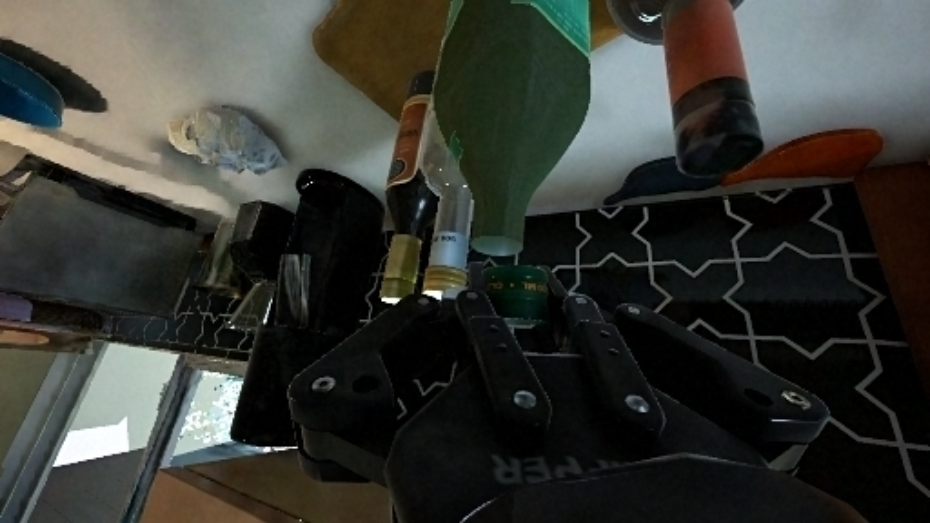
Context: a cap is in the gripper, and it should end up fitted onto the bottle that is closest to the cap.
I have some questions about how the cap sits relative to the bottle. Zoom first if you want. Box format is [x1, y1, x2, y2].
[430, 150, 620, 340]
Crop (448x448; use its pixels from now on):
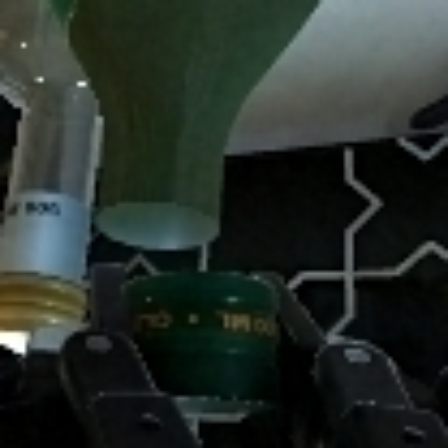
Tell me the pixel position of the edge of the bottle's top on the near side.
[157, 201]
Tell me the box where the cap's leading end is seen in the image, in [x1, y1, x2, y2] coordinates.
[119, 268, 277, 305]
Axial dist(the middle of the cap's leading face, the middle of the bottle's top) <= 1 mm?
no
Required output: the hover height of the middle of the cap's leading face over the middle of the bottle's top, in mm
12
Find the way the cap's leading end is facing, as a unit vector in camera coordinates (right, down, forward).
[0.04, -0.96, 0.26]
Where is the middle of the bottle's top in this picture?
[156, 227]
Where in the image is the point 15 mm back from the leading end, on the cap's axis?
[197, 363]
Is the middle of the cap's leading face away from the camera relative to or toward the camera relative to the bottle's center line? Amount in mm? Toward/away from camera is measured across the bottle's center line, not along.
Can't tell exactly from this view: probably between 3 mm toward and 8 mm away. A closer look or another angle would help.
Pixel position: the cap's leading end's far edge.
[193, 305]
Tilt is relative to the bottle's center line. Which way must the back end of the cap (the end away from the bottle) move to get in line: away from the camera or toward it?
Toward it
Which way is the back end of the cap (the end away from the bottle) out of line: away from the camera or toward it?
Away from the camera
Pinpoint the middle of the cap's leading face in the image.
[197, 288]
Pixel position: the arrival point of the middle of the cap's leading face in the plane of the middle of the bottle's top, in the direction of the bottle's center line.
[201, 233]
